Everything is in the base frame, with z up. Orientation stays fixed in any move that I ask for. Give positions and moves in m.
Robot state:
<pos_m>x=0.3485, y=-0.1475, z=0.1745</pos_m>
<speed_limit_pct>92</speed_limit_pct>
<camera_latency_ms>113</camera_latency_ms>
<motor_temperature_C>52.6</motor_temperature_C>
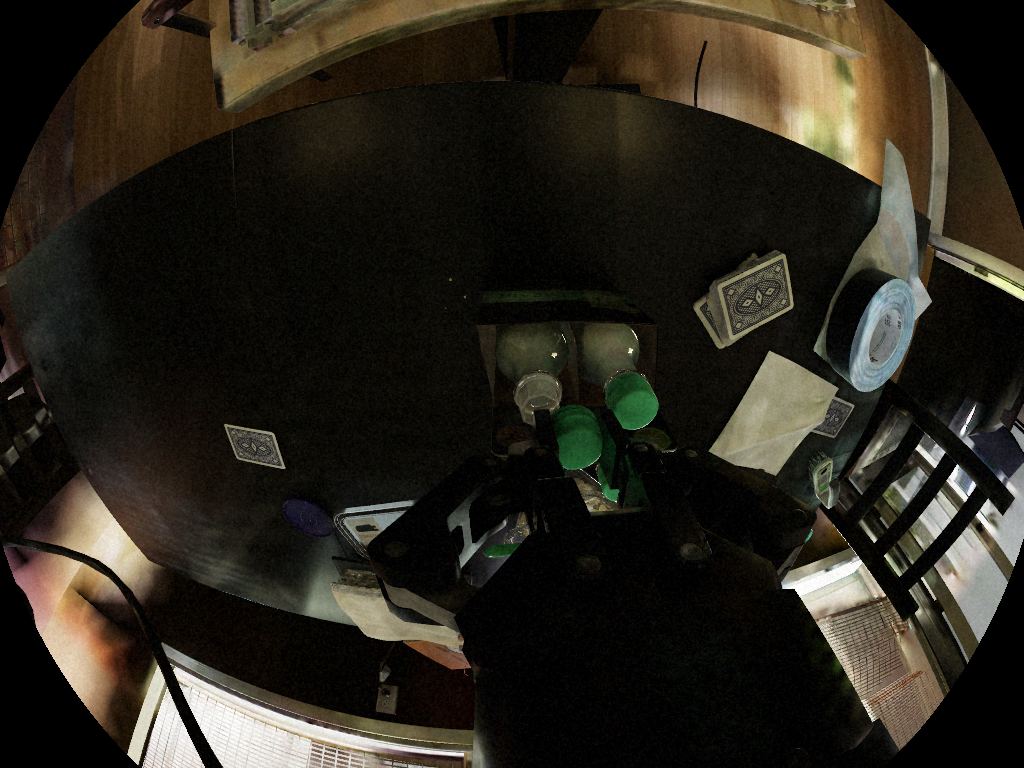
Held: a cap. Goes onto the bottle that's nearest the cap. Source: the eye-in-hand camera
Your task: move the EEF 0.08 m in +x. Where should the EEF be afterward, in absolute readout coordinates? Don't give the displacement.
x=0.4285, y=-0.1475, z=0.1745
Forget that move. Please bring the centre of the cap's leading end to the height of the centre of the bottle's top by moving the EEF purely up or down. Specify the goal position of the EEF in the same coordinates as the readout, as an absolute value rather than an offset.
x=0.3485, y=-0.1475, z=0.1643
